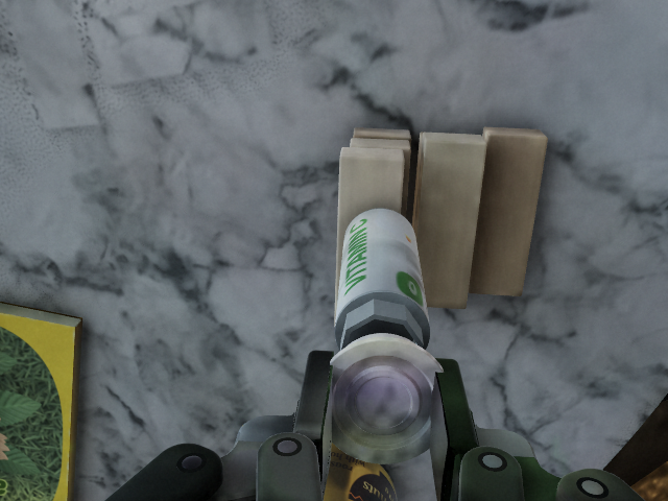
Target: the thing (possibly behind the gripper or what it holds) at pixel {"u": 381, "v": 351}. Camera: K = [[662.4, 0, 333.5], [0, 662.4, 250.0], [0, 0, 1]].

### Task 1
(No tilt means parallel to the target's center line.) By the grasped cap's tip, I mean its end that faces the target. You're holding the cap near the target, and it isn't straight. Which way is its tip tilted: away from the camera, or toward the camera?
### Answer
away
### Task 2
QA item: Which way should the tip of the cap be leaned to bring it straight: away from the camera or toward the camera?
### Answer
The tip should be leaned 9° toward the camera.
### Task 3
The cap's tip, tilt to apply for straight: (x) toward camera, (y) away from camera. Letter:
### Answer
x
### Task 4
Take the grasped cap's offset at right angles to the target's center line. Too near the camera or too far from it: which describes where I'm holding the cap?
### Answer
Too far from it.
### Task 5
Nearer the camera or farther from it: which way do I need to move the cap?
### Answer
Nearer the camera.
